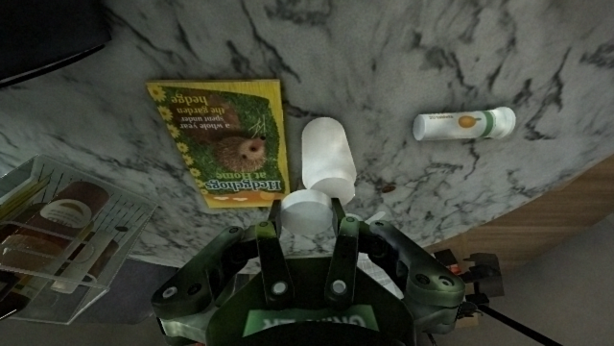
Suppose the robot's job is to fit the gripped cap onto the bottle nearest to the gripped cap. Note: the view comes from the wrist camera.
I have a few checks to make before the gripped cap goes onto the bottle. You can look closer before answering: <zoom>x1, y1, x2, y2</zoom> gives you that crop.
<zoom>220, 110, 370, 260</zoom>
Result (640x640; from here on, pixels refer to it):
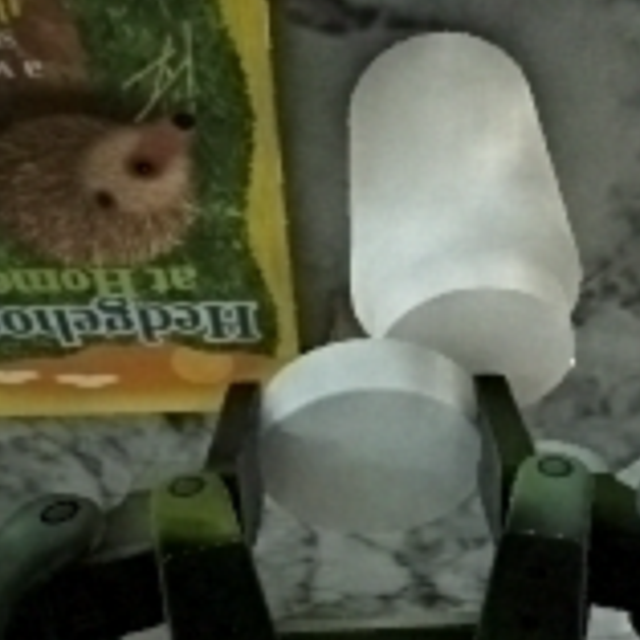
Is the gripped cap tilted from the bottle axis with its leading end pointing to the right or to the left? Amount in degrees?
Left, 0.8°
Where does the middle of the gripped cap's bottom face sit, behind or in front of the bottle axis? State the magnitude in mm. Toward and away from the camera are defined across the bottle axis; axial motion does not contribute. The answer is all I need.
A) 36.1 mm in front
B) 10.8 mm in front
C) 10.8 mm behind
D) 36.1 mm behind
C
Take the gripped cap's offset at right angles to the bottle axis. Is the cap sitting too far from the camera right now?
Yes
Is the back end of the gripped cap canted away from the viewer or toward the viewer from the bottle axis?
Toward
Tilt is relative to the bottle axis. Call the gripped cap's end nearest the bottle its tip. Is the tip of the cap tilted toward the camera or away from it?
away
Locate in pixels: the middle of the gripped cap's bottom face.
(370, 418)
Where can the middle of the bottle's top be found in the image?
(475, 358)
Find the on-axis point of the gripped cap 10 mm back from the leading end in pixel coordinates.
(371, 455)
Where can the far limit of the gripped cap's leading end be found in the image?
(380, 486)
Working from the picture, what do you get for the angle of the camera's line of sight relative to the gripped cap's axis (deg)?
49.0°
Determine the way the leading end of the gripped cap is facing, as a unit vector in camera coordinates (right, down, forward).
[-0.03, -0.63, 0.77]
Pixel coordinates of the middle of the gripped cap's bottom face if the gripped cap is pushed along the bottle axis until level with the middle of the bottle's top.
(369, 399)
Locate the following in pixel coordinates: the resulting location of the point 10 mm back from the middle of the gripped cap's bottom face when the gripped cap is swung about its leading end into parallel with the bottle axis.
(371, 457)
